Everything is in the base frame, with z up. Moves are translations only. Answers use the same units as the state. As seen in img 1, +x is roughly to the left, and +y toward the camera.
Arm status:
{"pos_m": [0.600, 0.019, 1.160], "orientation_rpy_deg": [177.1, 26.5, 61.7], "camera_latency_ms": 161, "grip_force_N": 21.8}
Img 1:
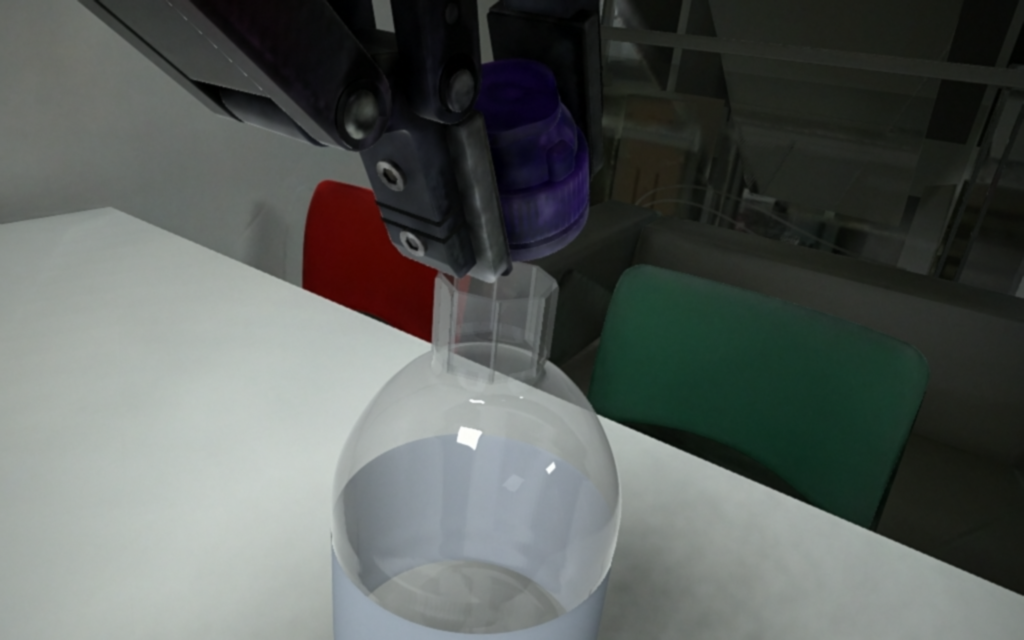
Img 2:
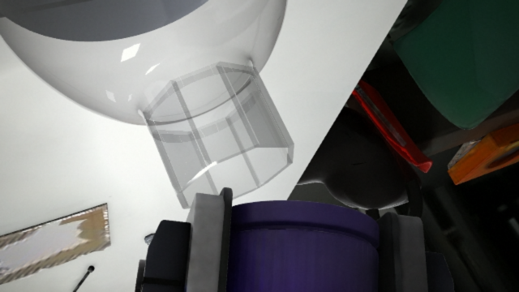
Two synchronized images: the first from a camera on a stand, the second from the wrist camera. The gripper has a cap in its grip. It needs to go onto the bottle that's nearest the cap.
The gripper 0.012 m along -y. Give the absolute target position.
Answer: [0.600, 0.007, 1.160]
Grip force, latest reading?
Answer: 21.8 N
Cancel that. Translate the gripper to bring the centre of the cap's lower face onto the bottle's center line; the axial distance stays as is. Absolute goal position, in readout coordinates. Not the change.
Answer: [0.601, 0.026, 1.160]
